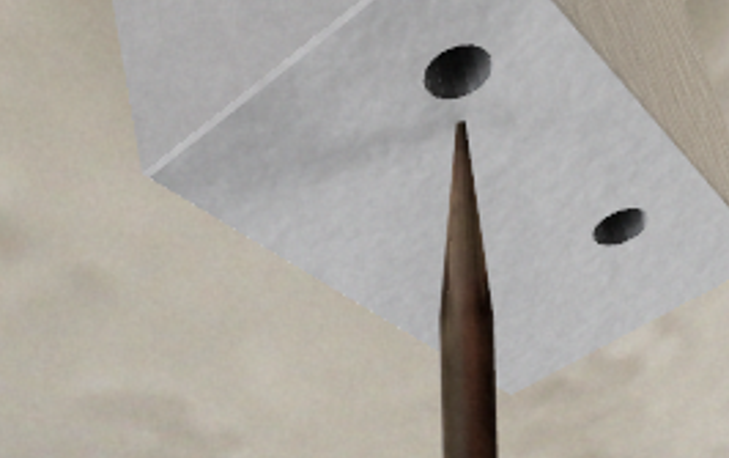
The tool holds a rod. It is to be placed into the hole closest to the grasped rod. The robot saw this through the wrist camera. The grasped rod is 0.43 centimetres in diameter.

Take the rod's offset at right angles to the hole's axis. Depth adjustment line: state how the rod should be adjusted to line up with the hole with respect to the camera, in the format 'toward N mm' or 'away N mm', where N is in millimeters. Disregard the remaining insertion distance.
toward 5 mm

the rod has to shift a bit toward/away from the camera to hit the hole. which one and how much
toward, 5 mm

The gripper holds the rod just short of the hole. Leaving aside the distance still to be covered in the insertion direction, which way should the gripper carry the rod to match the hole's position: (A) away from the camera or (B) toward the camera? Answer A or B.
B

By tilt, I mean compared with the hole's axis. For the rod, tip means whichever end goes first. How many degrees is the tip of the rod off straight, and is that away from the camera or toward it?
10.6°, toward the camera

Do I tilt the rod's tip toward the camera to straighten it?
No.

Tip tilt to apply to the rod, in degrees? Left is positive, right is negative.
+12.9°
